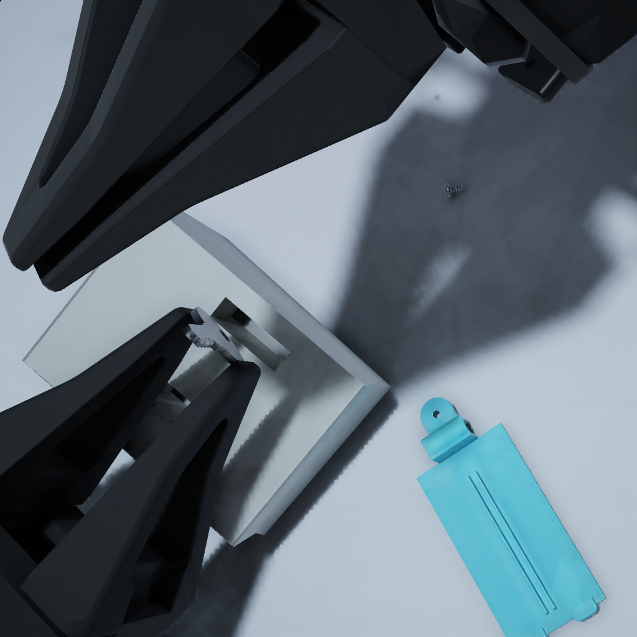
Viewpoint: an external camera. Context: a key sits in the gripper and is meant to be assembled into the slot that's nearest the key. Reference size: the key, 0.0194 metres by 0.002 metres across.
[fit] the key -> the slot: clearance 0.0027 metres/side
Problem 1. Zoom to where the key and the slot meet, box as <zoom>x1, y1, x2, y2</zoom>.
<zoom>150, 210, 340, 400</zoom>
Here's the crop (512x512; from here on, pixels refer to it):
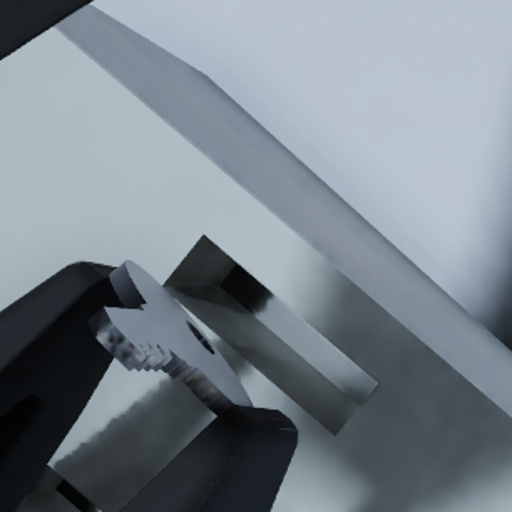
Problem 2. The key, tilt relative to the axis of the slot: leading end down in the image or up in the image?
down
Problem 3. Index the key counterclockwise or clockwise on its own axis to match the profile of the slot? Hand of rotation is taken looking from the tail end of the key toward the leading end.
counterclockwise
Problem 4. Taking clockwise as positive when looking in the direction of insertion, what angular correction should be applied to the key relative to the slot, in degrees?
-10.8°
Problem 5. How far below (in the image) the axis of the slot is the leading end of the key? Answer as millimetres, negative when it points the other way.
1
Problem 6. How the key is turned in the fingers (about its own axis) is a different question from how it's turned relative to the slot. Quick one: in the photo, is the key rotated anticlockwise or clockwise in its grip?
It's rotated clockwise in its grip.
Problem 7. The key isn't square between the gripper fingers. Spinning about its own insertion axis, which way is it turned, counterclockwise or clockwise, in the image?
clockwise
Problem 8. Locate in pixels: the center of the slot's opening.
x=269, y=334
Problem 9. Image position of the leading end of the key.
x=201, y=345
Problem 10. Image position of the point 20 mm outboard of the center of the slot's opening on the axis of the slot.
x=223, y=338
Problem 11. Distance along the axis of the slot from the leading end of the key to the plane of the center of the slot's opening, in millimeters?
Unclear from nearly end-on: about 13 to 59 mm. A look from the side would settle it.
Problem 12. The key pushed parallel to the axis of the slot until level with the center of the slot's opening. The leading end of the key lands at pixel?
x=271, y=340
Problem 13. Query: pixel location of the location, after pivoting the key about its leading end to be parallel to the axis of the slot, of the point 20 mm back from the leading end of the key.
x=148, y=349
